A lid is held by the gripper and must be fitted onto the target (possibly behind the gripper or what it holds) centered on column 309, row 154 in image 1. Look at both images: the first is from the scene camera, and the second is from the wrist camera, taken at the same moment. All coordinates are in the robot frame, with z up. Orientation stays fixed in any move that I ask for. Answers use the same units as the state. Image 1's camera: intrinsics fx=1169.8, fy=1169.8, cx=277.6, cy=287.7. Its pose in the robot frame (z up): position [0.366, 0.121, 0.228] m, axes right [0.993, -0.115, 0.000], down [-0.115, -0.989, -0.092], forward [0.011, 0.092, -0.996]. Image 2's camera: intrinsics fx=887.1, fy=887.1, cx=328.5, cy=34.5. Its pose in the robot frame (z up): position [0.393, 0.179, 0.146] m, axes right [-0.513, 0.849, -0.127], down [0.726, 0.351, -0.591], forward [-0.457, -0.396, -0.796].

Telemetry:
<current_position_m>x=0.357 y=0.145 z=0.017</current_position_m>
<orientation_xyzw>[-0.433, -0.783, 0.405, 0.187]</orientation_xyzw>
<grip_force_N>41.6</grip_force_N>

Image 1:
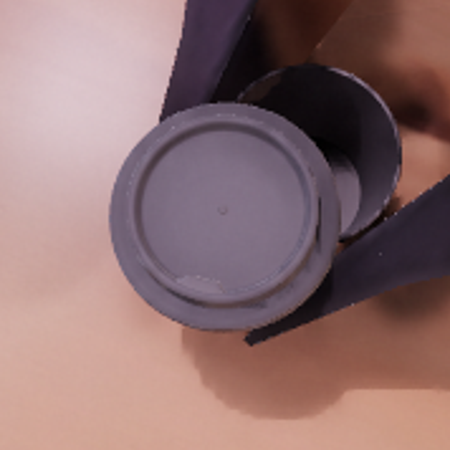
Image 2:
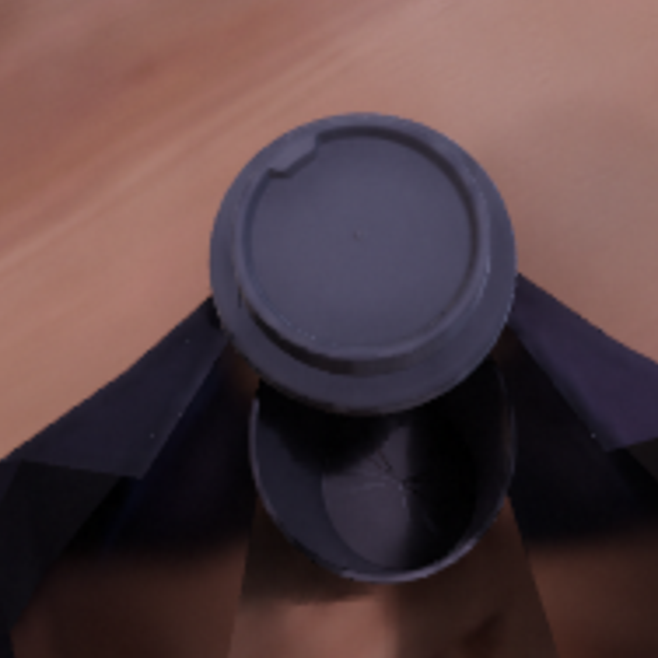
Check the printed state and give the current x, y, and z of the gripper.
x=0.357 y=0.145 z=0.017
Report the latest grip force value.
41.6 N
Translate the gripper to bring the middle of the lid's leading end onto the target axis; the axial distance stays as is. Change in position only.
x=0.015 y=0.010 z=0.000
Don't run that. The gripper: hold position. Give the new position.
x=0.357 y=0.145 z=0.017
